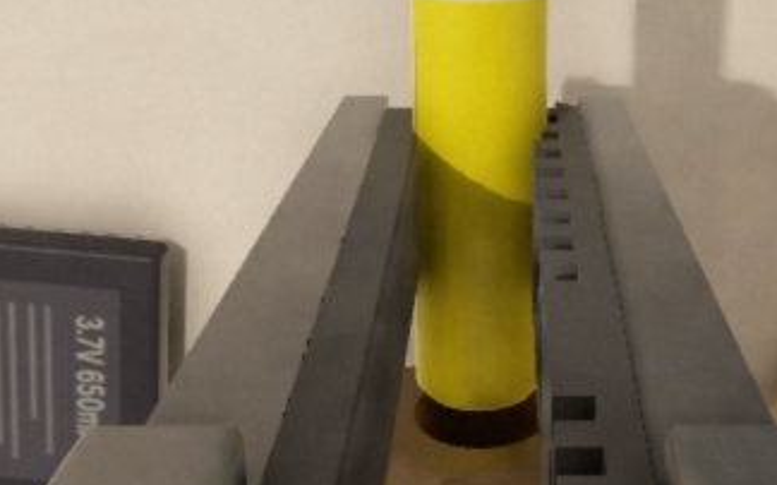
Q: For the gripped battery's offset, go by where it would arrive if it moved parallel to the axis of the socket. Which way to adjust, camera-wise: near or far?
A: Near.
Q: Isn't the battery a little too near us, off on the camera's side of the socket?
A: No
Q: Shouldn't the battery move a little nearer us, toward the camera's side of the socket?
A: Yes
